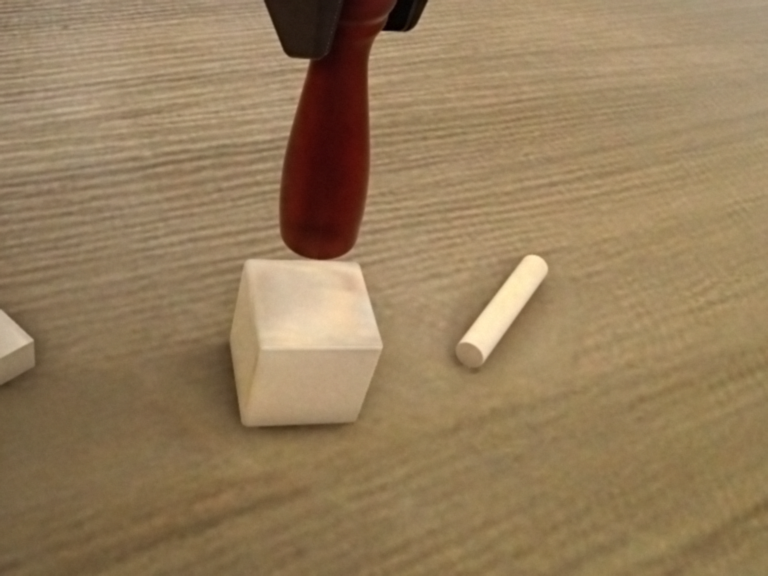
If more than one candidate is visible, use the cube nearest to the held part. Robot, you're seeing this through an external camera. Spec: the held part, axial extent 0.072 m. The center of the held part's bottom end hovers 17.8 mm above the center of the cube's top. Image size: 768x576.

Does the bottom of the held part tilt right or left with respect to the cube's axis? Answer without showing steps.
right
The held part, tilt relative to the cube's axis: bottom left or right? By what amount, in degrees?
5.5° right
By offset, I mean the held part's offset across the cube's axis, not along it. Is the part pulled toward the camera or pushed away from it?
pushed
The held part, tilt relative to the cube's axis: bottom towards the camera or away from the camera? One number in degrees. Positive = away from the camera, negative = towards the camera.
4.2
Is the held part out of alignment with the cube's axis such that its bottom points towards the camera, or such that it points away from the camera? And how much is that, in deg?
4.2° away
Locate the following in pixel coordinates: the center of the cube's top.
[312, 299]
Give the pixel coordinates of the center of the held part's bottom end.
[318, 234]
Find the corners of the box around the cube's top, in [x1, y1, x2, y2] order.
[244, 256, 384, 346]
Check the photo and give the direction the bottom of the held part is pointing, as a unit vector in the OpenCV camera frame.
[-0.12, 0.68, 0.72]
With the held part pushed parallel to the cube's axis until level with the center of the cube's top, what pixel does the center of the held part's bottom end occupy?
[305, 289]
